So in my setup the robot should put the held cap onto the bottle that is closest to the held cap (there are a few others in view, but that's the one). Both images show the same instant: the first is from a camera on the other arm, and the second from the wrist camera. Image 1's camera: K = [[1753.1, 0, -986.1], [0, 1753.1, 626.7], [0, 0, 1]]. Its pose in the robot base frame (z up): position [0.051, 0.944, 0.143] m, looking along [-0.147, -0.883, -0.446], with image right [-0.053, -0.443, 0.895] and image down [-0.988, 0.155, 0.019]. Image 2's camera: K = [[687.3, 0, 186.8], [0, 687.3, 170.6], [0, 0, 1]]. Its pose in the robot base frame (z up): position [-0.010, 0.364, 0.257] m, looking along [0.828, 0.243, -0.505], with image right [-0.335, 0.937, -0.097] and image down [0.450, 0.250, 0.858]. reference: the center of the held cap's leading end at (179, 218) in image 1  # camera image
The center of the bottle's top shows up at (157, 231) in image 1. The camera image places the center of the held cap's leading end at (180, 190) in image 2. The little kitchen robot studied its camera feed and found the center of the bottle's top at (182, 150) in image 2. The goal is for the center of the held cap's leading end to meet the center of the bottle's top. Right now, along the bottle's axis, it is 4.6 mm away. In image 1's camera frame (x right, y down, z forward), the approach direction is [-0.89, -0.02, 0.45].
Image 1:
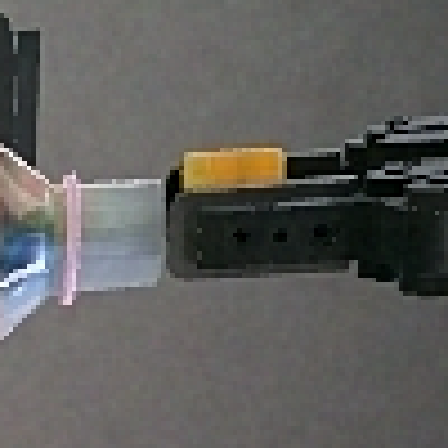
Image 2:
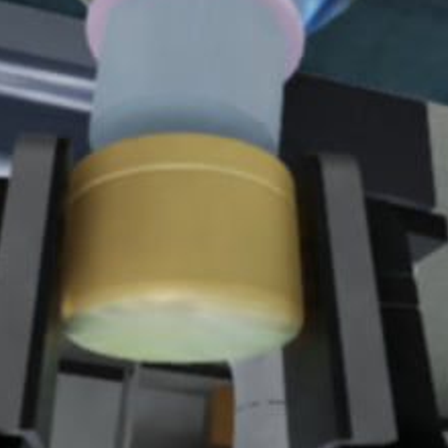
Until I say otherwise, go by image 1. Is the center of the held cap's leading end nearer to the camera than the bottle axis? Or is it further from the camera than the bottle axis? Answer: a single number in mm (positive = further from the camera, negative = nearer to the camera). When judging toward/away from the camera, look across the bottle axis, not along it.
-1.2
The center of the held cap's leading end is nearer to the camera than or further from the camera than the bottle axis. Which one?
Nearer
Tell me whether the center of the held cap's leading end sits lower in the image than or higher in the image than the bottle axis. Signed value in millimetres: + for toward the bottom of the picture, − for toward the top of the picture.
-3.2
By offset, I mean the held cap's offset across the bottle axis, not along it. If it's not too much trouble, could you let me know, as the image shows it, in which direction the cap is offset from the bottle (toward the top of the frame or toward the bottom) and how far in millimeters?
Toward the top of the frame, 3.2 mm
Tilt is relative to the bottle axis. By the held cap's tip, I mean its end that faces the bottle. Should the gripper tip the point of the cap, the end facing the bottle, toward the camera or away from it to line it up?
Toward the camera
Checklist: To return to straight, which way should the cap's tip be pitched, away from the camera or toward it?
The tip should be pitched 6° toward the camera.
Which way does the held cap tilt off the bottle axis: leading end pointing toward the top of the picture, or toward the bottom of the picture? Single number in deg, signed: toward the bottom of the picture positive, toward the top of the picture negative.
0
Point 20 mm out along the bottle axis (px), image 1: (249, 225)
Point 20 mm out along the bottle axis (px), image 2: (167, 282)
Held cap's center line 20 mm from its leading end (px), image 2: (180, 327)
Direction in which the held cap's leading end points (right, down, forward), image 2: [0.00, -0.87, 0.48]
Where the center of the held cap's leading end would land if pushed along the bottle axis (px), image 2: (184, 163)
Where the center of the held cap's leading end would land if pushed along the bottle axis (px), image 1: (158, 219)
